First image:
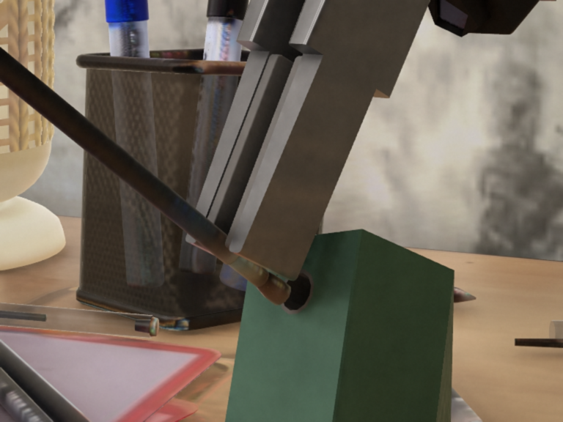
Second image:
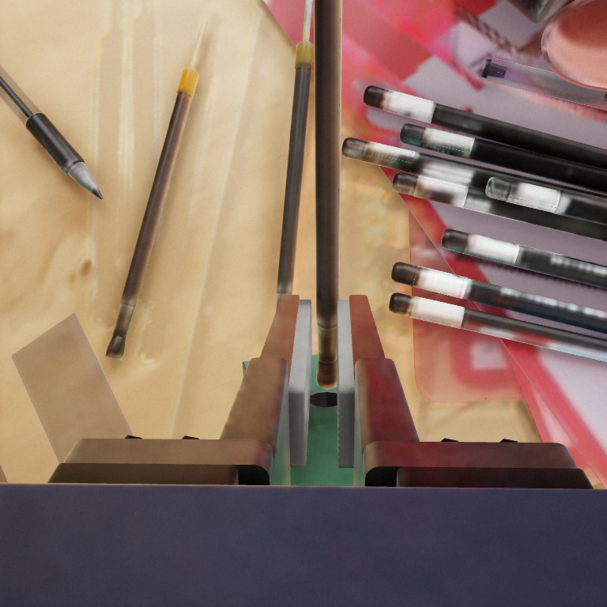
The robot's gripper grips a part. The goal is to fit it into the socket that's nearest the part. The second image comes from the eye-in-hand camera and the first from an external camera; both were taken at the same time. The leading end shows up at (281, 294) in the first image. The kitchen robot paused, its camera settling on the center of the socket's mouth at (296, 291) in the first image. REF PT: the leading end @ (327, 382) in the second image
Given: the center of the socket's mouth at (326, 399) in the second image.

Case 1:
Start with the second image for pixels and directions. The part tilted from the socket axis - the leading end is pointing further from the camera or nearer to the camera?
Further
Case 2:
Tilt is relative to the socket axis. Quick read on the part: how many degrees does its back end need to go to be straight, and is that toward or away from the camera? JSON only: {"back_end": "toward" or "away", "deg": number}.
{"back_end": "away", "deg": 14.3}
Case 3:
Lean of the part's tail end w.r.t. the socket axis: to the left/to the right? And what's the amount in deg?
Right, 0.8°
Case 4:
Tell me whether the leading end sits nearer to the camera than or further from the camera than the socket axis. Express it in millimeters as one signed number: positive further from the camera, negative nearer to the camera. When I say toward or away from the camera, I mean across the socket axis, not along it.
2.0
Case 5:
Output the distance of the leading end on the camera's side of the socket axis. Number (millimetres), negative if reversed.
-2.0
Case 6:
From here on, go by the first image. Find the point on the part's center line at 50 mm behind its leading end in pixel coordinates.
(143, 182)
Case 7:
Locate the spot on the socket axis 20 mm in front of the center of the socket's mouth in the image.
(237, 268)
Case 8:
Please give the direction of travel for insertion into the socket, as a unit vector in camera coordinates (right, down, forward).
[0.69, 0.30, 0.65]
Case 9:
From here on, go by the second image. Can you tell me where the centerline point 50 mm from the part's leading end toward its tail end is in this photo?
(328, 207)
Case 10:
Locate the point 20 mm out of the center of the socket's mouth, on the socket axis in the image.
(324, 327)
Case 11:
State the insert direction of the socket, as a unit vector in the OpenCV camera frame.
[0.02, 0.96, 0.29]
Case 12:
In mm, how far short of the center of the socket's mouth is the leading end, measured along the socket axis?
4.0 mm
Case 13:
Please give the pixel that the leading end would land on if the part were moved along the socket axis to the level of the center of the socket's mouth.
(327, 396)
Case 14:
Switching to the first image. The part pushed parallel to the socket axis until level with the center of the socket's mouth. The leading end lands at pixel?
(292, 299)
